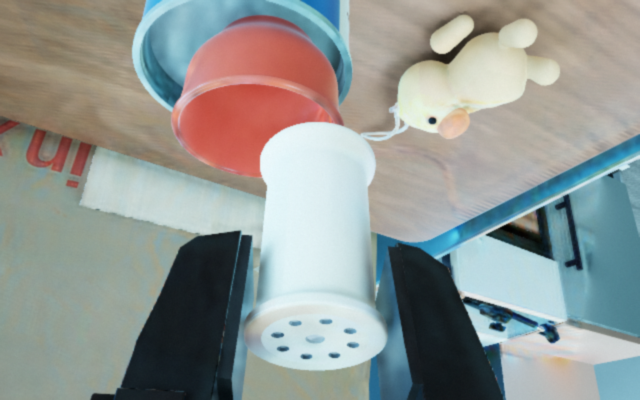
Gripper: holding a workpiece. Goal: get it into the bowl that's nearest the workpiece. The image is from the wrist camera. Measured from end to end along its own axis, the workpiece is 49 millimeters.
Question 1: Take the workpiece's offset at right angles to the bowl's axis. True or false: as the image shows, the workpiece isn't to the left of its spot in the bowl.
True
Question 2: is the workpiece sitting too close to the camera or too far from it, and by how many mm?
too close to the camera, 6.6 mm
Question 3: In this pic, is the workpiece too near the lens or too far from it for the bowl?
Too near
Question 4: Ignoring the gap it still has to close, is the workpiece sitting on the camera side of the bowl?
Yes
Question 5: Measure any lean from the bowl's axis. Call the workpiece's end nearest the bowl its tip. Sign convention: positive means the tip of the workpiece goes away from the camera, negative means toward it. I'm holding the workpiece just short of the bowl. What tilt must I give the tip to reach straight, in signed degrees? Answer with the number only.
-12
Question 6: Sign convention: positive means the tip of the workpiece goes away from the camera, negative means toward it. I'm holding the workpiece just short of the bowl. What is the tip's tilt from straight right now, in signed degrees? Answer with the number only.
12
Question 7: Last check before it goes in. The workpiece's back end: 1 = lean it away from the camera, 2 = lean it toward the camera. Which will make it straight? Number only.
1
